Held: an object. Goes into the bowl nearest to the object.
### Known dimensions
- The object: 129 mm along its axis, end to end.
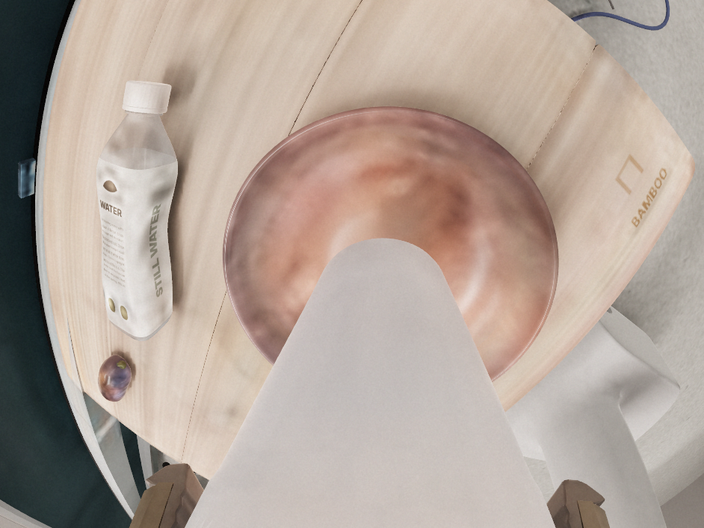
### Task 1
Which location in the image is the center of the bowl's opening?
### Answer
[386, 298]
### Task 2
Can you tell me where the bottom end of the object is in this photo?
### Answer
[382, 289]
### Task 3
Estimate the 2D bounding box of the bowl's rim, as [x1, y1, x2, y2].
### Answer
[226, 113, 553, 409]
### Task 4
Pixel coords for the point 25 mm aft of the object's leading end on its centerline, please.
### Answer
[382, 327]
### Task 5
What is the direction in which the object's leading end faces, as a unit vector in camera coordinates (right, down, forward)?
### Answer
[0.06, -0.54, 0.84]
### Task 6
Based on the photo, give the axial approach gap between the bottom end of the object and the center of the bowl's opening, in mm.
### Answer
20.0 mm
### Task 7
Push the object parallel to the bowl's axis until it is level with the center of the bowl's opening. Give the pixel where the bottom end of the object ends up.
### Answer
[385, 271]
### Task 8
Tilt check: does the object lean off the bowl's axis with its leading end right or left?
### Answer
left
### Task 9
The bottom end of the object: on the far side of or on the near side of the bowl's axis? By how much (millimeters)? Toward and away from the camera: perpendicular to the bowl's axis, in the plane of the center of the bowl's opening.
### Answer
near side, 16.9 mm
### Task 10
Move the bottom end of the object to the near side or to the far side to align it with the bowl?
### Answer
far side
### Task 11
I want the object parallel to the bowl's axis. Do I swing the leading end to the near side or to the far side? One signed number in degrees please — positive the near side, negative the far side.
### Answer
-11
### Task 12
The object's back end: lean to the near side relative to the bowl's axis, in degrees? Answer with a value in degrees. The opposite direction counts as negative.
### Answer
-11
